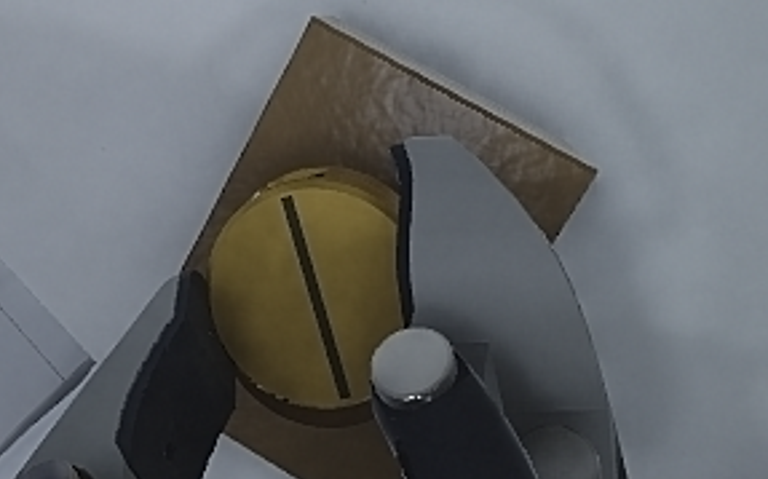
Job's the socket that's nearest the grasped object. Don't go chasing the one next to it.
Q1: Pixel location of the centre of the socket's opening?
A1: [320, 327]
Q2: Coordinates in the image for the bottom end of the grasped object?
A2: [328, 265]
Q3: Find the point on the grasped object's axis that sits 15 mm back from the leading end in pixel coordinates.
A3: [316, 295]
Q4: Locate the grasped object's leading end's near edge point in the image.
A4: [362, 171]
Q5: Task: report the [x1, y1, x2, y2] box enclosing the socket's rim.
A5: [217, 223, 428, 428]
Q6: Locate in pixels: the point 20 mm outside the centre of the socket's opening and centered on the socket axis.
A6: [301, 382]
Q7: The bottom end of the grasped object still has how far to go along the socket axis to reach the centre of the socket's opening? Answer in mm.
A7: 8.7 mm
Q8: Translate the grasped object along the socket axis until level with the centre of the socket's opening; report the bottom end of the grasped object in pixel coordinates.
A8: [334, 248]
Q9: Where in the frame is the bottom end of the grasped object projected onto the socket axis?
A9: [312, 349]
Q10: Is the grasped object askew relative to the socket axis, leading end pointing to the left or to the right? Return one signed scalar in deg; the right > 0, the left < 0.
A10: 0
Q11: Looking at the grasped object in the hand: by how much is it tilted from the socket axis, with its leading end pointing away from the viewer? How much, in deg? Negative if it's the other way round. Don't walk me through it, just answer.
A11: 4
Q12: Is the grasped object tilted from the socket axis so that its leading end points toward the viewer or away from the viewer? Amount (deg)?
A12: Away, 4°
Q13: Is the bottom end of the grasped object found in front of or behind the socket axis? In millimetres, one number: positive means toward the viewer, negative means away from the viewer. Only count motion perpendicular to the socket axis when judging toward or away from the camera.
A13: 17.7
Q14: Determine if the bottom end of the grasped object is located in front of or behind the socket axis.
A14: In front
